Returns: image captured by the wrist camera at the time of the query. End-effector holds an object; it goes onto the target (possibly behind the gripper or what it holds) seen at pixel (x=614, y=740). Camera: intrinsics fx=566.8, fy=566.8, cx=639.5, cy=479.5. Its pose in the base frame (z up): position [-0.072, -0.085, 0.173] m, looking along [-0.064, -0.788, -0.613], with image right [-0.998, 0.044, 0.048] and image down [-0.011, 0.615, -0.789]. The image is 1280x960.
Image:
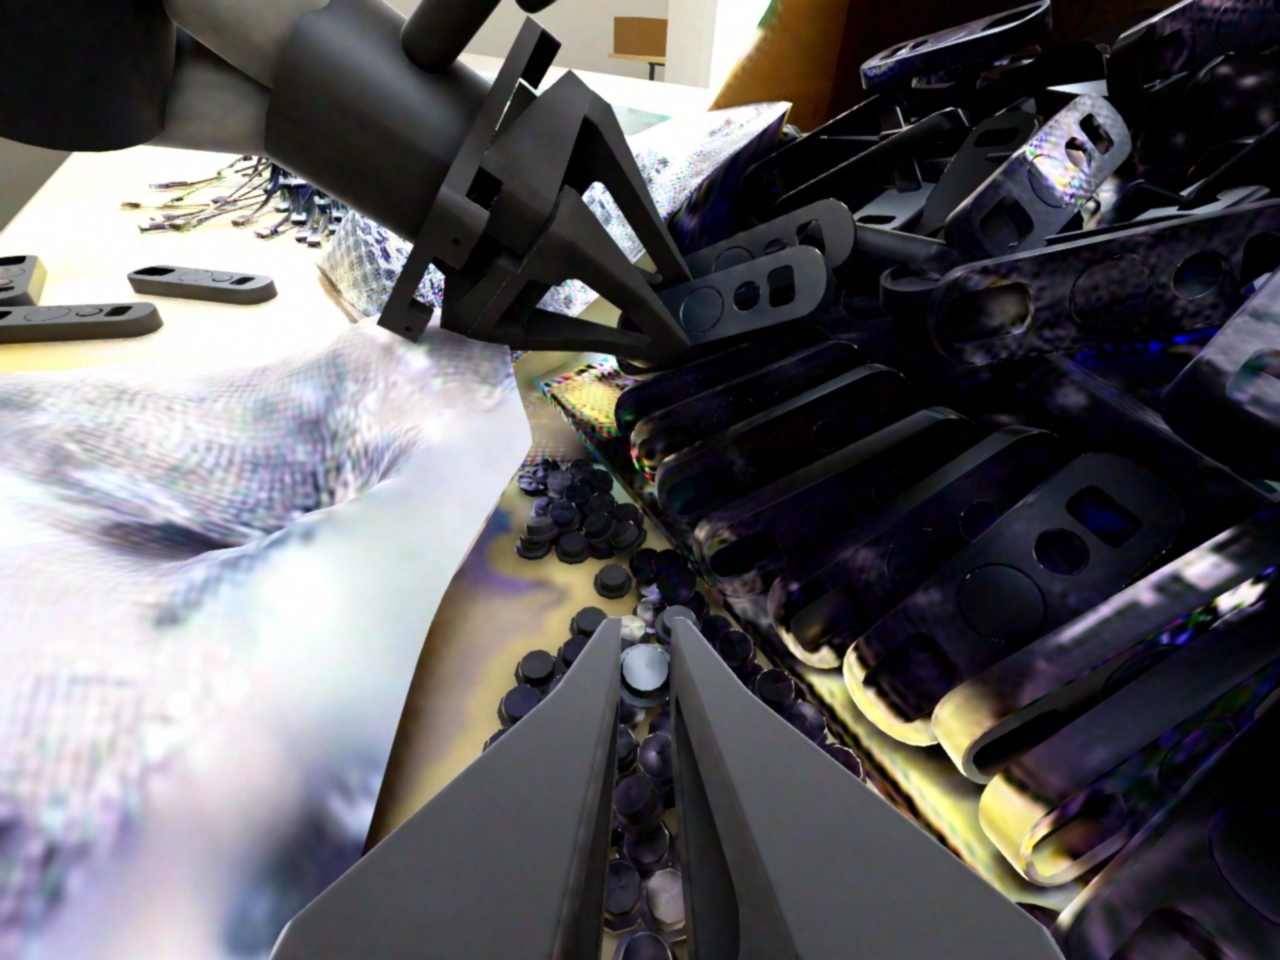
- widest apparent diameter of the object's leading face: 64 px
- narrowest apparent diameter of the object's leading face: 62 px
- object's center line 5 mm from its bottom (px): (645, 667)
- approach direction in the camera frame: [-0.05, 0.79, 0.61]
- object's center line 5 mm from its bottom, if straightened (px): (645, 662)
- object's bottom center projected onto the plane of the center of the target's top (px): (637, 754)

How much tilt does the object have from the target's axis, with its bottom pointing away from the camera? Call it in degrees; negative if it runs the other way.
13

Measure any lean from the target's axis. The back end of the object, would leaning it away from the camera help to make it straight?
Yes

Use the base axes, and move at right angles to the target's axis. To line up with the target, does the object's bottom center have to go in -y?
yes

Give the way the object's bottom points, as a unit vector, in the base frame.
[-0.02, -0.22, -0.98]

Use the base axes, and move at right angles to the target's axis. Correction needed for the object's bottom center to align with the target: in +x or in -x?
+x

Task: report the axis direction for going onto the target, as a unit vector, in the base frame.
[0.00, 0.00, -1.00]

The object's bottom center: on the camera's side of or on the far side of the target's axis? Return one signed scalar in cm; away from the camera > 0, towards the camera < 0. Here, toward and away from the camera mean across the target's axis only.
-0.31

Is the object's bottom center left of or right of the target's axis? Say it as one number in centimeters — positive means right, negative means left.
0.57
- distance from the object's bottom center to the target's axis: 0.65 cm
